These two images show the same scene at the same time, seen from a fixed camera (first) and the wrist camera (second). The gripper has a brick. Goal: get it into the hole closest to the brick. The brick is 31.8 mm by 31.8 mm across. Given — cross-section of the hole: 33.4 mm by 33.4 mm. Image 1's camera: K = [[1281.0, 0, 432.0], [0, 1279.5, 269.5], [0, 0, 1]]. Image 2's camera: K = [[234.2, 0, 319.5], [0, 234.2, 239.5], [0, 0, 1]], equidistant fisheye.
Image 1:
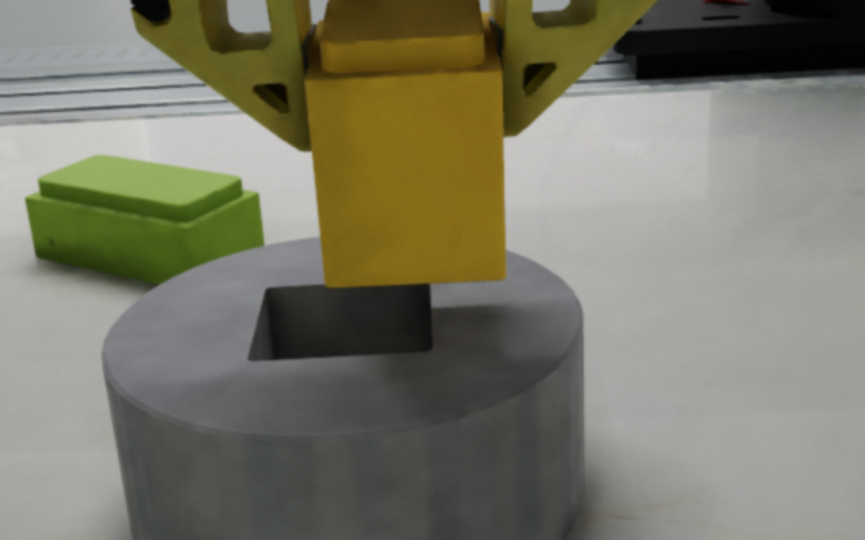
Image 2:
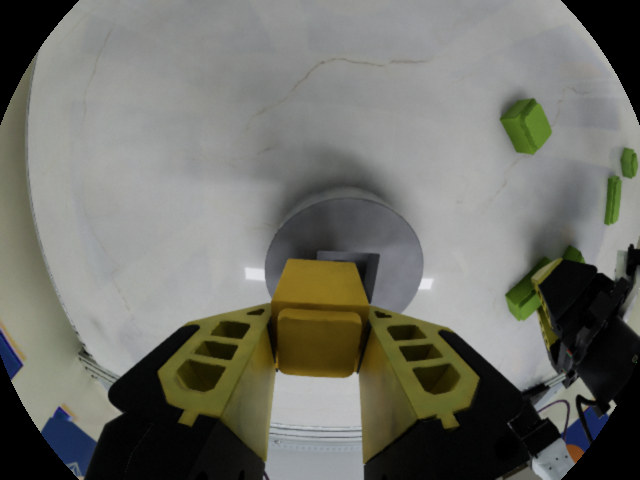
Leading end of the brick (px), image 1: (415, 242)
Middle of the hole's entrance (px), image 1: (344, 317)
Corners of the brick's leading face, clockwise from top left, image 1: (334, 209), (496, 201), (506, 280), (324, 289)
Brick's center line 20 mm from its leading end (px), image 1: (409, 143)
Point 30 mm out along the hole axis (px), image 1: (330, 168)
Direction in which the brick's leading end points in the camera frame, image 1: [0.05, 0.88, 0.48]
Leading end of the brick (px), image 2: (319, 290)
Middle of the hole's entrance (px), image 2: (346, 279)
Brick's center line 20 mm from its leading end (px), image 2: (318, 313)
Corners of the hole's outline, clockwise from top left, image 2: (317, 250), (380, 253), (370, 304), (314, 302)
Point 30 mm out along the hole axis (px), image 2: (351, 314)
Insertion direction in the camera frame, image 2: [0.01, -0.37, 0.93]
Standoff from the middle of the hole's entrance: 15 mm
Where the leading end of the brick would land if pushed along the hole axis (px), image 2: (319, 275)
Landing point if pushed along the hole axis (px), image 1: (420, 317)
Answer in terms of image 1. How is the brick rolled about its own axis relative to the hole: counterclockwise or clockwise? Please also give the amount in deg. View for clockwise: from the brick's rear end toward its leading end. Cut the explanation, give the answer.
1 degree clockwise
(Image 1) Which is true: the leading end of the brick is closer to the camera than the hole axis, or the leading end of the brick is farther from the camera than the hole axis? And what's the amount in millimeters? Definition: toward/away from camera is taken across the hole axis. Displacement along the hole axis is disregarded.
3 mm closer
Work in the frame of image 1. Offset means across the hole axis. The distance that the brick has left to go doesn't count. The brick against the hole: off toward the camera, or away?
toward the camera
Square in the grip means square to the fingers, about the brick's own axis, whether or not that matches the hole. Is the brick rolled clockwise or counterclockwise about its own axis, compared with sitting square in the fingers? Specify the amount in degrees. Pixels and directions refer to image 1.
1 degree clockwise
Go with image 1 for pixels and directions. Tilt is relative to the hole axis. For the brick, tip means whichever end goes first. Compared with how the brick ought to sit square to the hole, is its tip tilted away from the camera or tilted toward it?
Away from the camera
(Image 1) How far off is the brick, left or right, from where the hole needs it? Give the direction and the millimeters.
14 mm right
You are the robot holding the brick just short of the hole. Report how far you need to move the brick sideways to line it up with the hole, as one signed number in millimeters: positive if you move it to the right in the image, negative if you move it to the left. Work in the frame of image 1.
-14 mm
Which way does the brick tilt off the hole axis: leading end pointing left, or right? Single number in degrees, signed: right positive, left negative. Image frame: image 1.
0
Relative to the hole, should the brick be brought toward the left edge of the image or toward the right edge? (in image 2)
It should be brought toward the right edge.
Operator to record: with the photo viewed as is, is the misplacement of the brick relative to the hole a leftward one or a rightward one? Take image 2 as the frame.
Leftward
